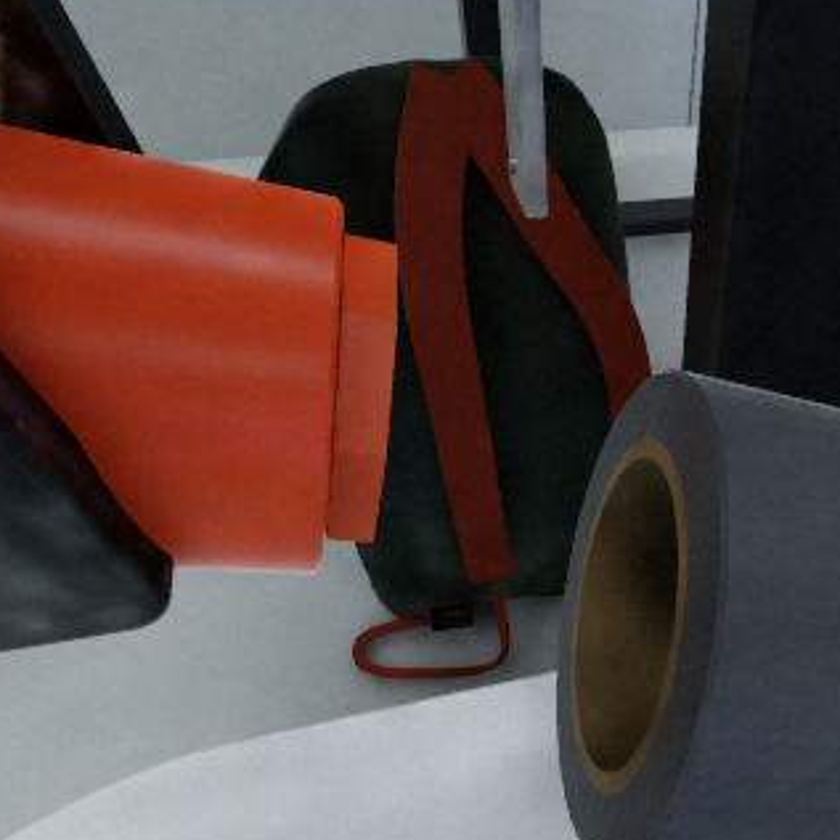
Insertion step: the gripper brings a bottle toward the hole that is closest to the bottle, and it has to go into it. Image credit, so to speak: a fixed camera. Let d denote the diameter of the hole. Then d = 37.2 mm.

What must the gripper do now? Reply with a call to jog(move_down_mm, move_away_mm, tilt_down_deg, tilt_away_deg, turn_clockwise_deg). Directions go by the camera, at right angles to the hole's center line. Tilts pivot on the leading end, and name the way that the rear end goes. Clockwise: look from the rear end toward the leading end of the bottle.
jog(18.7, 5.2, -4, 3, 0)
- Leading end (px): (381, 399)
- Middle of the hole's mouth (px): (618, 611)
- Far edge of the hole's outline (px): (581, 593)
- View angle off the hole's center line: 73°
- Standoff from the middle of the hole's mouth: 30 mm
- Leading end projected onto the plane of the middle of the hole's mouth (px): (657, 454)
